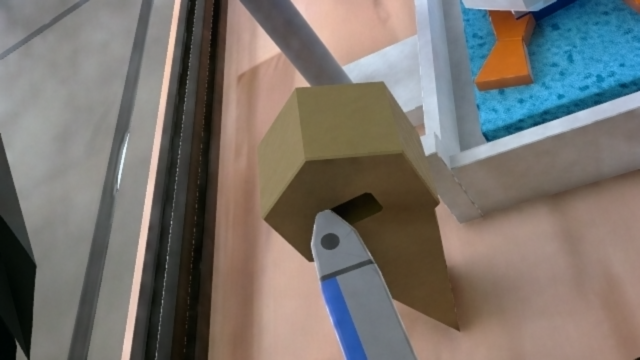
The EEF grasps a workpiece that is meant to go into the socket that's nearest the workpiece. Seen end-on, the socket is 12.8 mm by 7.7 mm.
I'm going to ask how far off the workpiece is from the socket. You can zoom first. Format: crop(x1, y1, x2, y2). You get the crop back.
crop(170, 40, 470, 340)
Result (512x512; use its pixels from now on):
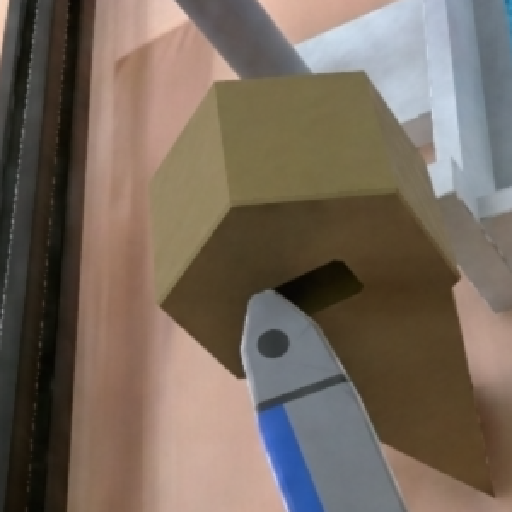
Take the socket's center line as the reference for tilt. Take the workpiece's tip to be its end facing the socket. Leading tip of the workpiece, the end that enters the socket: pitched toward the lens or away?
Toward the lens
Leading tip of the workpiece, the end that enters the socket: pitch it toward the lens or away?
Away
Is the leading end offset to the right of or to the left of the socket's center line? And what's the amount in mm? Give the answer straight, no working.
left, 6.1 mm
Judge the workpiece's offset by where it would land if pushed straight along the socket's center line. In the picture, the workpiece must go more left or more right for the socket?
More right
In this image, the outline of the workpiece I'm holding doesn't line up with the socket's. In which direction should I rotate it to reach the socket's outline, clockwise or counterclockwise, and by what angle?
Counterclockwise, 21.2°.
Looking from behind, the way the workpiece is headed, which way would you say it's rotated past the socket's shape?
Clockwise.
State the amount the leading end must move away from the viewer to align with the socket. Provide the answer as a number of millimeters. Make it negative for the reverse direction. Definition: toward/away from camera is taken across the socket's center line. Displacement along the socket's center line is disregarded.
3.1
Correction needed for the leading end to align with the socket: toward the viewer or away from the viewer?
away
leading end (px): (263, 303)
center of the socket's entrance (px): (310, 293)
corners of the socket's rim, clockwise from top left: (253, 297), (339, 257), (366, 289), (282, 327)
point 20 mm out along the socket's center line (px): (333, 419)
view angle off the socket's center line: 49.6 degrees
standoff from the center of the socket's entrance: 3.0 mm
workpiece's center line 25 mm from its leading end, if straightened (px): (288, 472)
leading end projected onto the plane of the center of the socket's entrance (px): (261, 286)
